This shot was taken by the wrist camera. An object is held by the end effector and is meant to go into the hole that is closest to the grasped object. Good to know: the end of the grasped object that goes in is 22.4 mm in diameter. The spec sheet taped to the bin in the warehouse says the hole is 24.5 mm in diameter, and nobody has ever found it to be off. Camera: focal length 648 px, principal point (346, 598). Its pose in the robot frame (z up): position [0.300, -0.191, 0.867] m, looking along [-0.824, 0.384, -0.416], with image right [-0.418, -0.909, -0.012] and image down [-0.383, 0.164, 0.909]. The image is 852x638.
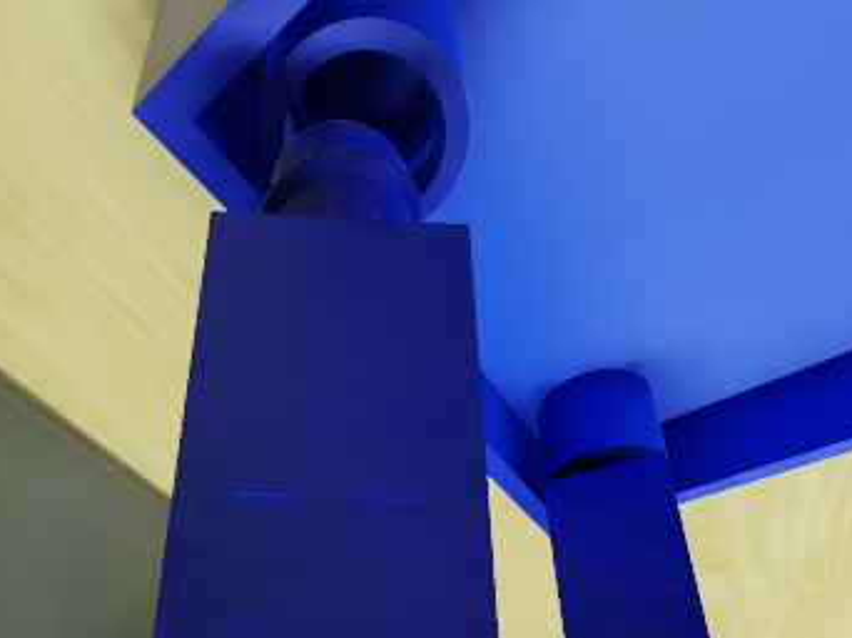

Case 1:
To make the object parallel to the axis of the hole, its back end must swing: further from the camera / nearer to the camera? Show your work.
If it were straight, the object would be seen about 33° from end-on
It's seen about 36° from end-on
Its back end leans 36 - 33 = 3° further from the camera, so its leading end points nearer to the camera
Answer: Nearer

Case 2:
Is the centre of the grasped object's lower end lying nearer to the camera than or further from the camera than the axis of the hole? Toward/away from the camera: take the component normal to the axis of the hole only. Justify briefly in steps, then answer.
Leading end at (340, 188), hole at (364, 145)
Gap along the axis ≈ 8.3 mm
Pushed straight in, it lands at (340, 154)
Its miss has a component of 9.5 px further from the camera
Scale that way ≈ 6.82 px/mm
Offset = 9.5 / 6.82 = 1.4 mm
Answer: Further

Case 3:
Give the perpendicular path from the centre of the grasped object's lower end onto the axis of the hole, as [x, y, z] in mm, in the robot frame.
[-0.3, -3.9, 0.0]

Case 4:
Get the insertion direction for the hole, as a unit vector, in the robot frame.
[0.00, 0.00, -1.00]

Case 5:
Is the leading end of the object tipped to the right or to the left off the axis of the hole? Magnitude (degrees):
0°

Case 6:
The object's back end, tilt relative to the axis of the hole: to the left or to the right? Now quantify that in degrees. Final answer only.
0°

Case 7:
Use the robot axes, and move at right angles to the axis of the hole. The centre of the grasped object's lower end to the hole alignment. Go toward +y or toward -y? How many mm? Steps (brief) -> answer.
Move to the right ≈ 3.7 mm, along [-0.42, -0.91, 0.00]
Move further from the camera ≈ -1.4 mm, along [-0.91, 0.42, 0.00]
y: 3.7 × -0.91 + -1.4 × 0.42 = -4.0 mm
Answer: -y, 4.0 mm

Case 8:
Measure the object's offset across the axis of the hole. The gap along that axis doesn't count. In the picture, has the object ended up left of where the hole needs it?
Yes

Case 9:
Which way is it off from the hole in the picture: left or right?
Left

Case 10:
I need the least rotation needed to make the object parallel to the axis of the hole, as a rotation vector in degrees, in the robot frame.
[2, 2, 0]

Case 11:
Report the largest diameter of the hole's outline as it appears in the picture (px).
172 px

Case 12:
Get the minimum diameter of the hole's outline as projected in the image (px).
160 px

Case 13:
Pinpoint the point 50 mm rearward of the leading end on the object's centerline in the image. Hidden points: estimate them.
(330, 477)

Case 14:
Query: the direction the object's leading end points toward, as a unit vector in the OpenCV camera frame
[0.02, -0.93, 0.37]

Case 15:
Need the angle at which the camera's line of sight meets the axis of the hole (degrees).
30°

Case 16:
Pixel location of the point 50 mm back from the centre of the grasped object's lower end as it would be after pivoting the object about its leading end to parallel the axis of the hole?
(333, 465)

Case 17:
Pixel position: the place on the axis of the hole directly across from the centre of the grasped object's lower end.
(364, 179)

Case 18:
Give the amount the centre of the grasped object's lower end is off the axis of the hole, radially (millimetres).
3.9 mm
